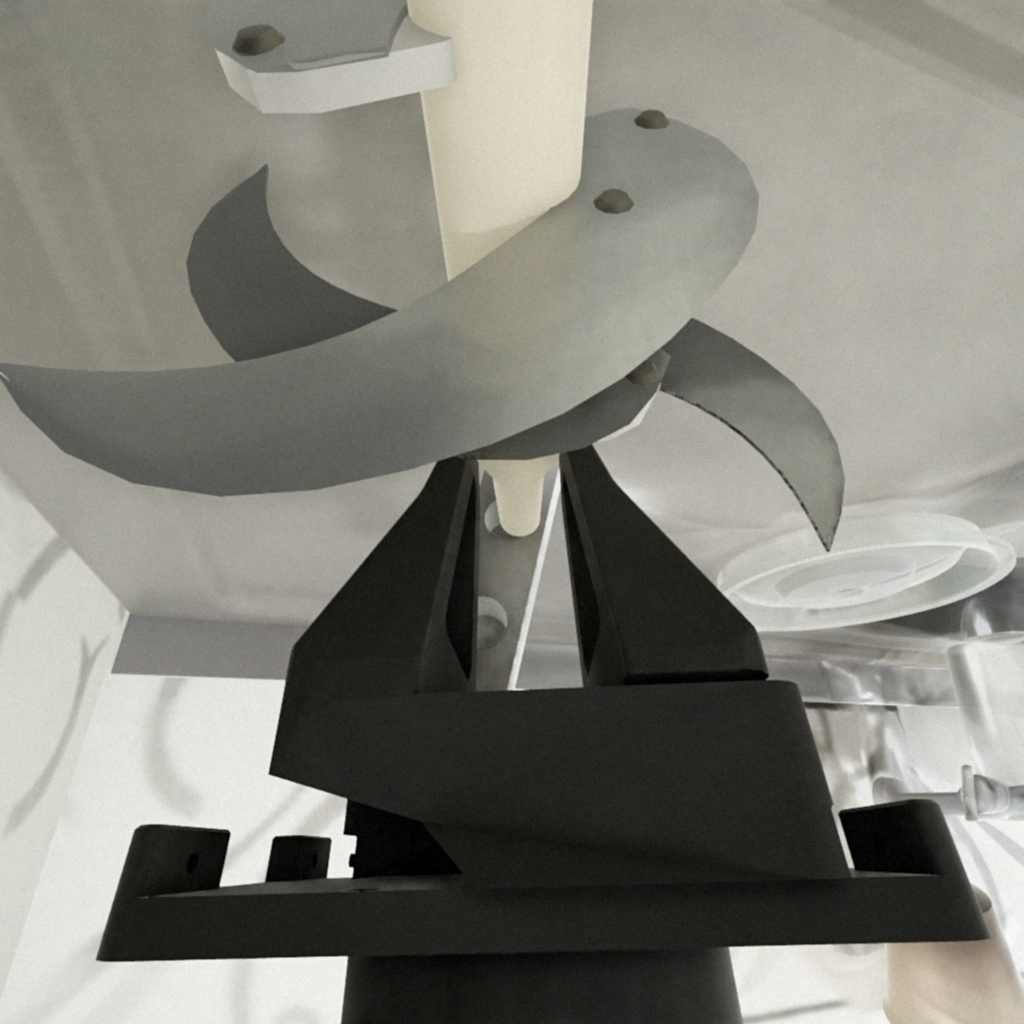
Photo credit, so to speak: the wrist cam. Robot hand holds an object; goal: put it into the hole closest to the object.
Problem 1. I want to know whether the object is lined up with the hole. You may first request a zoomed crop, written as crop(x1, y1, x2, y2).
crop(470, 390, 640, 560)
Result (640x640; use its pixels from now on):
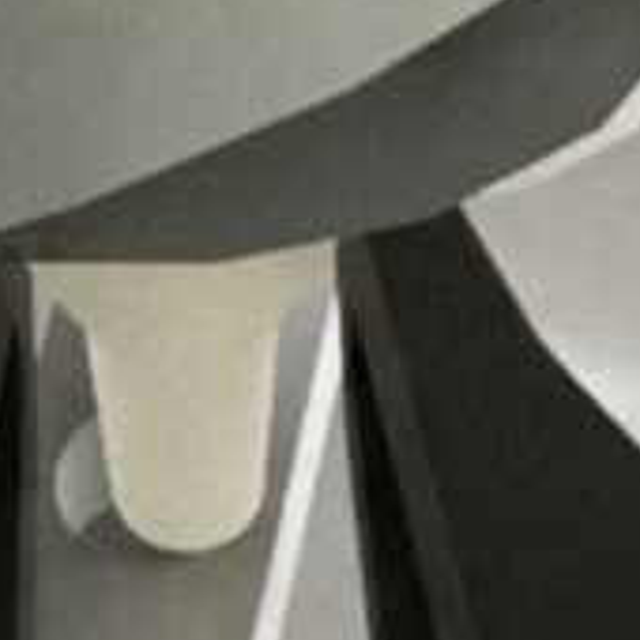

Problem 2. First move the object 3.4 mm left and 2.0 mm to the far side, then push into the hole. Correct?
Not yet. Tilt the object's tail end 4 deg to the near side, pivoting on its leading end. Then make that move, and slide it straight in.
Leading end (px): (187, 486)
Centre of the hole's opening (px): (146, 482)
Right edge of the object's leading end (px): (262, 484)
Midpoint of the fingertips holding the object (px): (176, 148)
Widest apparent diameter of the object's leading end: 150 px
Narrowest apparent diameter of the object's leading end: 127 px
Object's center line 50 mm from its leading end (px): (171, 54)
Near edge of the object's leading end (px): (188, 551)
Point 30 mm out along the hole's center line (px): (139, 283)
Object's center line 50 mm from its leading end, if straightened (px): (191, 98)
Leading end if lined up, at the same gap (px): (145, 464)
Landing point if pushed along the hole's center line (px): (187, 503)
